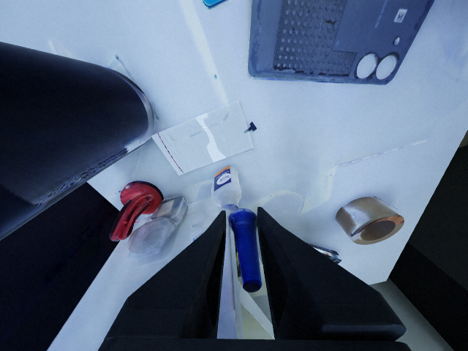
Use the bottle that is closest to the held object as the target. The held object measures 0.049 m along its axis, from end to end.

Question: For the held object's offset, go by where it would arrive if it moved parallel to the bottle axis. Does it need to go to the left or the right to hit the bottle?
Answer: left
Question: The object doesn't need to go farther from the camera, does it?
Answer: Yes, it does.
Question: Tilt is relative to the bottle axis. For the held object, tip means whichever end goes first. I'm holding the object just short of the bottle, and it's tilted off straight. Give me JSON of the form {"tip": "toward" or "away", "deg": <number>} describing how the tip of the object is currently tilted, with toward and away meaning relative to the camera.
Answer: {"tip": "away", "deg": 7}
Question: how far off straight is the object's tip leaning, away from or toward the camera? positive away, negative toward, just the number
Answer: +7°
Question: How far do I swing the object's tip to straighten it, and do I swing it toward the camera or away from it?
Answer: 7°, toward the camera
